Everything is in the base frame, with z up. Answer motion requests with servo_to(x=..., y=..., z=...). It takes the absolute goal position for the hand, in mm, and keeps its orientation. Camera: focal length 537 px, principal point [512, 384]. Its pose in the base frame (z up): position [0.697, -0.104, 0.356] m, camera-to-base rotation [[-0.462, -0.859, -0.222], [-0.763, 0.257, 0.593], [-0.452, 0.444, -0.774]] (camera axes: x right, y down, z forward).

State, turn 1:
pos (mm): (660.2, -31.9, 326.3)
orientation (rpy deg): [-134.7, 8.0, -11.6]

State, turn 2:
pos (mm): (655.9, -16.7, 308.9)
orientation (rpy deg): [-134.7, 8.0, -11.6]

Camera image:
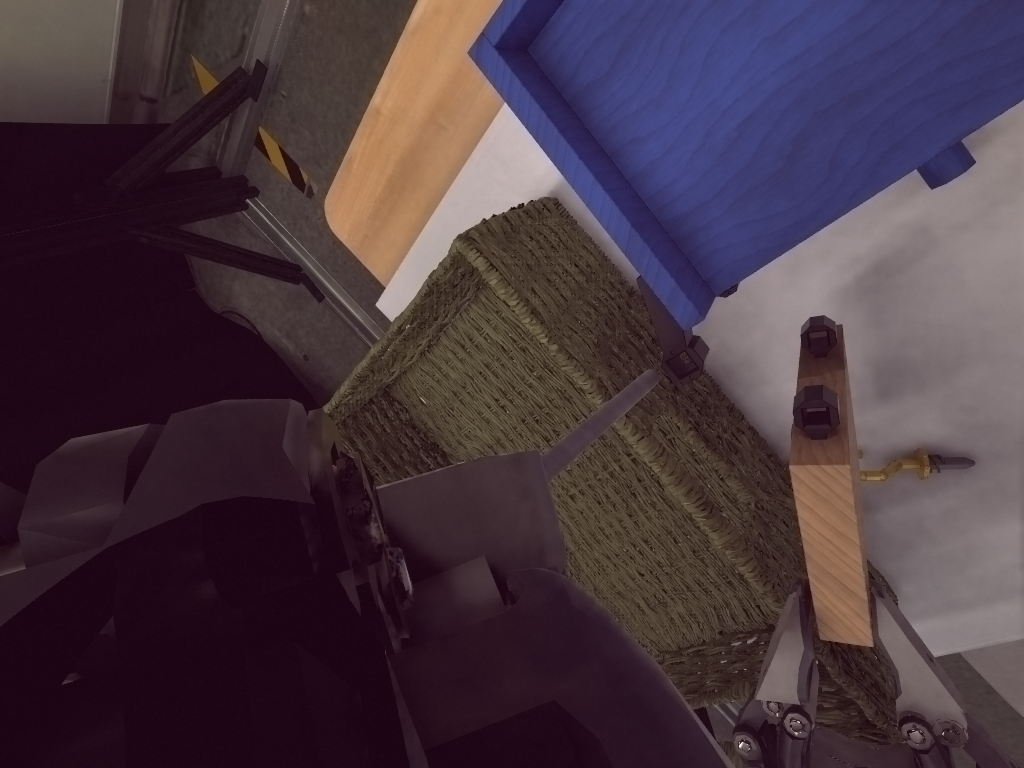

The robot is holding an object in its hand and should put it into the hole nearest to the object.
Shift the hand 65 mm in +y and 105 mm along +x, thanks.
servo_to(x=760.9, y=48.3, z=308.9)
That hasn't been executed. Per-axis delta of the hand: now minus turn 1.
(-4.3, 15.2, -17.4)
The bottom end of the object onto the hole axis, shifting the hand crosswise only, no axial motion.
servo_to(x=655.1, y=-25.8, z=308.9)
